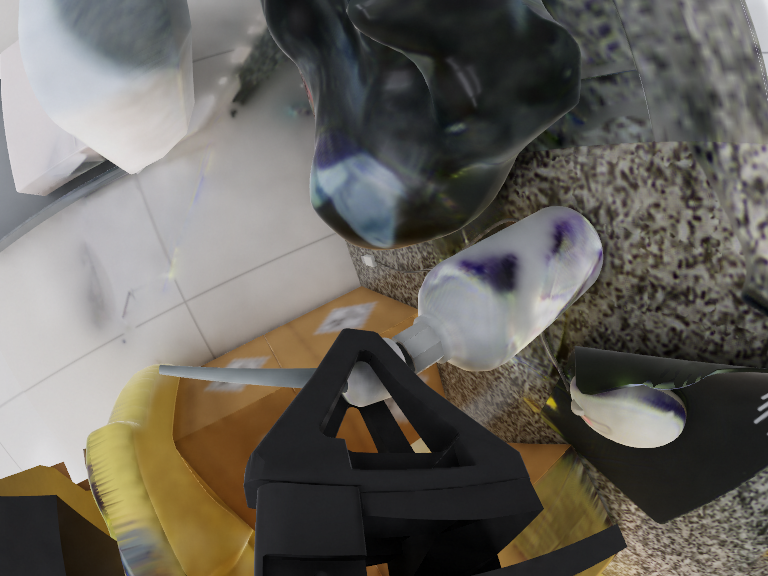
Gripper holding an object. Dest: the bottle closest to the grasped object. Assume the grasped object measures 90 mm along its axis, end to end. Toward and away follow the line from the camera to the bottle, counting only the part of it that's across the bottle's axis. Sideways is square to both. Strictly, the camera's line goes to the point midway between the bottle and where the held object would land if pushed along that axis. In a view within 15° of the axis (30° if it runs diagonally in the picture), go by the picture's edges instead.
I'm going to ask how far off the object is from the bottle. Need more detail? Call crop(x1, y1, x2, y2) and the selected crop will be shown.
crop(210, 320, 440, 550)
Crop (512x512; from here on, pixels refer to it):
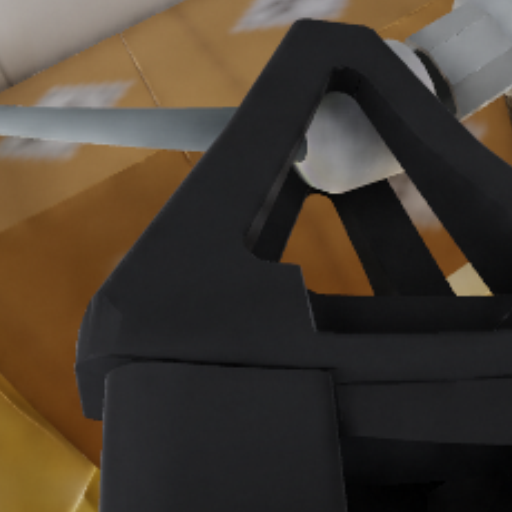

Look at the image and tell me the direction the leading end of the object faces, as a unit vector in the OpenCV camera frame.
[0.82, -0.11, 0.57]

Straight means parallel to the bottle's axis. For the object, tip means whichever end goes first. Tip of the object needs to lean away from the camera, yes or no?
No

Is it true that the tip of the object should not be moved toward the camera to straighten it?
No

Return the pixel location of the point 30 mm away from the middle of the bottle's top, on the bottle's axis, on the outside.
(296, 162)

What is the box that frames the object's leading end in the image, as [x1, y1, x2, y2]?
[362, 39, 441, 166]

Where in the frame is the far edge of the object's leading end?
(368, 117)

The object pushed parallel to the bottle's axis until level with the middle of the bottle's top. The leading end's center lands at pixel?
(430, 84)

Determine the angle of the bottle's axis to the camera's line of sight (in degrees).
71

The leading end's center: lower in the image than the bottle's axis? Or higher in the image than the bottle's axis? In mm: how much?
0.2 mm lower

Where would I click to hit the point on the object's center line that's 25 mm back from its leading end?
(282, 136)

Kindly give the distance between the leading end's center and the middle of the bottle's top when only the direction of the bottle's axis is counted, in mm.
7.4

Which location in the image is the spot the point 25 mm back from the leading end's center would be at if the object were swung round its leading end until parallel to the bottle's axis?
(285, 170)

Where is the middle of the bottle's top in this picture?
(430, 83)

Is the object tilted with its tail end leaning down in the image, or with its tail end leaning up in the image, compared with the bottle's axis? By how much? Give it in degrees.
12° up

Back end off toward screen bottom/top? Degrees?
Toward screen top, 12°
